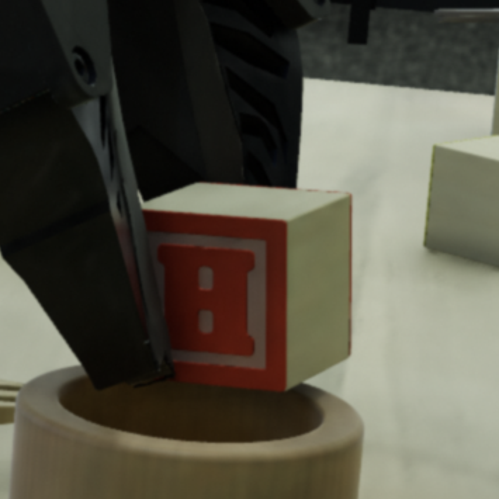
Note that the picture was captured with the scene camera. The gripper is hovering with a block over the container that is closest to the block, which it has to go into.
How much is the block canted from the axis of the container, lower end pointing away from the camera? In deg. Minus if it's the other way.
-2

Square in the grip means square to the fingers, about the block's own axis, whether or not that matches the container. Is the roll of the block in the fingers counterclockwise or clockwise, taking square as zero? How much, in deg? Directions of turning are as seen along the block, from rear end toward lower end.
1° clockwise

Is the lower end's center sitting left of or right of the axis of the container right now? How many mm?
8 mm right

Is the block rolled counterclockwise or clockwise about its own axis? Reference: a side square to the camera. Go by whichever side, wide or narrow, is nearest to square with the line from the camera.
Clockwise

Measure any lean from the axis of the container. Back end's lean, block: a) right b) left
b

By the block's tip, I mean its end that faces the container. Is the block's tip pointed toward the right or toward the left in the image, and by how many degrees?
Toward the right, 5°

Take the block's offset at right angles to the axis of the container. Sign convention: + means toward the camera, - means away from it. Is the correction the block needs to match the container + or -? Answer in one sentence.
The correction is +.

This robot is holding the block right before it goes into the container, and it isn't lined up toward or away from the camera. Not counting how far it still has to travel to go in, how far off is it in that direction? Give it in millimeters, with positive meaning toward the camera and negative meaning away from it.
-16 mm

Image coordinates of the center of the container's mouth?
(190, 404)

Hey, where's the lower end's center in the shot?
(240, 367)

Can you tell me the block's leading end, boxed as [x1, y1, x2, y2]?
[126, 343, 351, 392]

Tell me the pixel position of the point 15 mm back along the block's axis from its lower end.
(240, 281)

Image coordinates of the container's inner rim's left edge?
(58, 393)

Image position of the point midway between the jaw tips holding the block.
(229, 323)

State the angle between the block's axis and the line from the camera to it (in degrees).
78

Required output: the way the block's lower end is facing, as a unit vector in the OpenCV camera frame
[0.00, 0.98, 0.18]

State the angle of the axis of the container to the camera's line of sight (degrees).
75

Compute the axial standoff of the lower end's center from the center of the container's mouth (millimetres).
3

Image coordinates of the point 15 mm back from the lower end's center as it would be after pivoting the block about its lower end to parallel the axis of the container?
(247, 282)

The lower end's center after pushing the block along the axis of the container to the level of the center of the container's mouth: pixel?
(238, 384)

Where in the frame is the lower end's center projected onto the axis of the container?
(192, 386)

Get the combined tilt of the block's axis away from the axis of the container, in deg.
5
